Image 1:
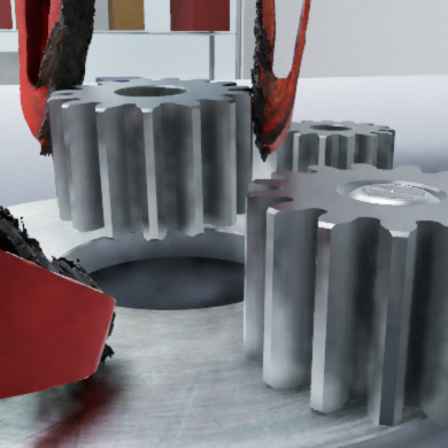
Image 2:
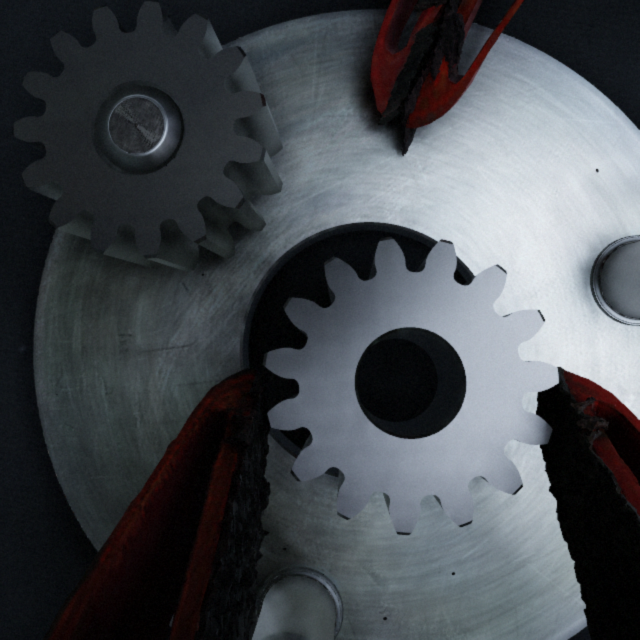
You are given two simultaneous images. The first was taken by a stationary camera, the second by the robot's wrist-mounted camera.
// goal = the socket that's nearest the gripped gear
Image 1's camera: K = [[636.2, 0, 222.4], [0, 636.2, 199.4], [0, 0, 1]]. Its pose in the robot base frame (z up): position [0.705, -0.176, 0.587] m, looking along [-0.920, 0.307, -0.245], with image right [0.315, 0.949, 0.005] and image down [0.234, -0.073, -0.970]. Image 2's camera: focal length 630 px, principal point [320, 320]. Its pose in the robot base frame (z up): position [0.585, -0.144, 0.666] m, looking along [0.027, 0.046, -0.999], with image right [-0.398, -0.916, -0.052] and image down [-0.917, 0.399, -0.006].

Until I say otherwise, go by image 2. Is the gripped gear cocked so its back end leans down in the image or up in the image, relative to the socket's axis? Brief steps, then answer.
Leading end at [395, 380]
20 mm back along its center line: [406, 382]
If it were straight, that would be at [404, 391]
The difference has a component of 9.9 px up in the image
At about 6.69 px/mm, that's 9.9 / 6.69 = 1.5 mm
Its back end leans asin(1.5 / 20) = 4° that way, so its leading end points down in the image
=> up
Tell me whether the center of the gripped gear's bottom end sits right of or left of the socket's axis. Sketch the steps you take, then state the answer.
Leading end at [395, 380], socket at [368, 351]
Gap along the axis ≈ 11.0 mm
Pushed straight in, it lands at [392, 375]
Its miss has a component of 23.9 px right
Scale that way ≈ 5.04 px/mm
Offset = 23.9 / 5.04 = 4.7 mm
=> right
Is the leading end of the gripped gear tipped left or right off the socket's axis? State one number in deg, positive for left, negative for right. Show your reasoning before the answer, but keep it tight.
Leading end at [395, 380]
20 mm back along its center line: [406, 382]
If it were straight, that would be at [404, 391]
The difference has a component of 1.8 px right
At about 6.72 px/mm, that's 1.8 / 6.72 = 0.3 mm
Its back end leans asin(0.3 / 20) = 1° that way, so its leading end points left
=> 1
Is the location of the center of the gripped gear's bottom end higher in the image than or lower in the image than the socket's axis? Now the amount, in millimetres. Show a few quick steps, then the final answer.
Leading end at [395, 380], socket at [368, 351]
Gap along the axis ≈ 11.0 mm
Pushed straight in, it lands at [392, 375]
Its miss has a component of 23.5 px down in the image
Scale that way ≈ 5.03 px/mm
Offset = 23.5 / 5.03 = 4.7 mm
=> 4.7 mm lower
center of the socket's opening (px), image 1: [176, 261]
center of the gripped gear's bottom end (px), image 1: [157, 205]
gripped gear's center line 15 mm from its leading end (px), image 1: [154, 139]
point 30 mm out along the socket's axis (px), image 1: [174, 122]
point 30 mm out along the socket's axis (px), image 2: [372, 360]
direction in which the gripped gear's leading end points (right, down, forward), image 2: [0.04, 0.08, 1.00]
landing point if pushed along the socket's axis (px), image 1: [158, 253]
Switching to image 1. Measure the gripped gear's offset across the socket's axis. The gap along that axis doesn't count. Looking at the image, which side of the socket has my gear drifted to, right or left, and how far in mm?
Left, 3.8 mm
